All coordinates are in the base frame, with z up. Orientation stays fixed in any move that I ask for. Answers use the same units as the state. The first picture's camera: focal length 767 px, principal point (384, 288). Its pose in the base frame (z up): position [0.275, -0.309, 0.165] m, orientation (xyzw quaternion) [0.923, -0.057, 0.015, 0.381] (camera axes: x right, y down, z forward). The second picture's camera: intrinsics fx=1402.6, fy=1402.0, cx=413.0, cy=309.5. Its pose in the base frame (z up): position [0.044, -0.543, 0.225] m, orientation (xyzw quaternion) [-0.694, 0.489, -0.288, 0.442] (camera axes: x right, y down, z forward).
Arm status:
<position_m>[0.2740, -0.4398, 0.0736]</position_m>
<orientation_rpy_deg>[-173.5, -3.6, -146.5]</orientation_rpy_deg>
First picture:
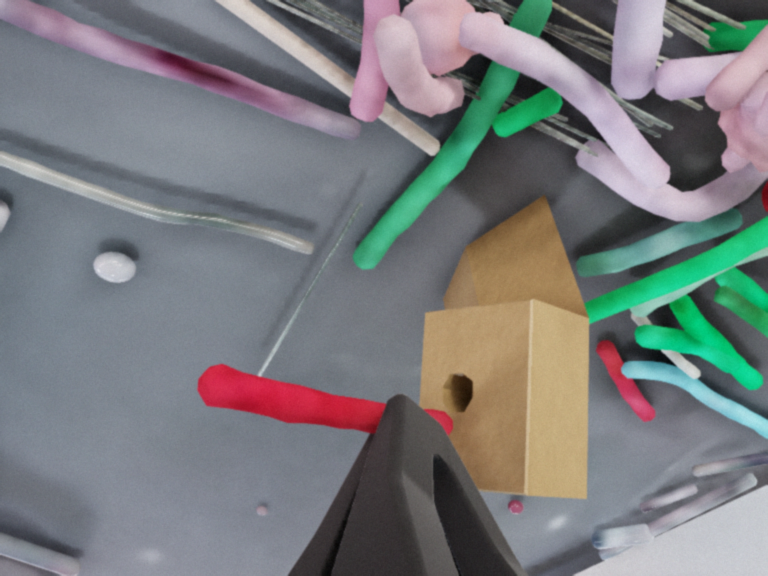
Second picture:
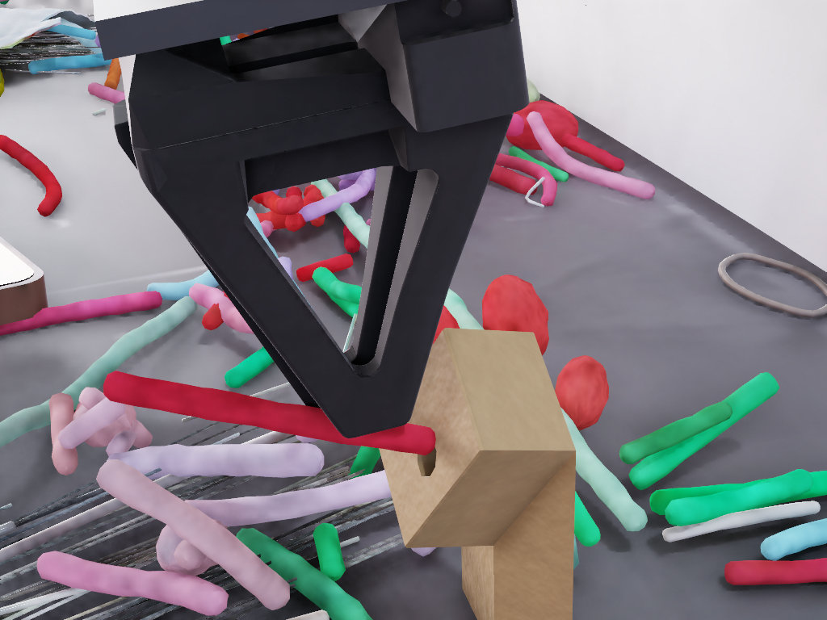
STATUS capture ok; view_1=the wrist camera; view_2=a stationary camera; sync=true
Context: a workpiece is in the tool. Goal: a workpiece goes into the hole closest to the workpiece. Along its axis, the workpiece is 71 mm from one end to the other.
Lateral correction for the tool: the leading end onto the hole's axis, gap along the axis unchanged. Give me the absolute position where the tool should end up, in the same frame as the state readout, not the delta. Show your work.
Now at [0.2740, -0.4398, 0.0736]
Move by [0.0023, 0.0045, -0.0057]
x: 0.2740 + 0.0023 = 0.2763
y: -0.4398 + 0.0045 = -0.4353
z: 0.0736 - 0.0057 = 0.0679
Answer: [0.2763, -0.4353, 0.0679]
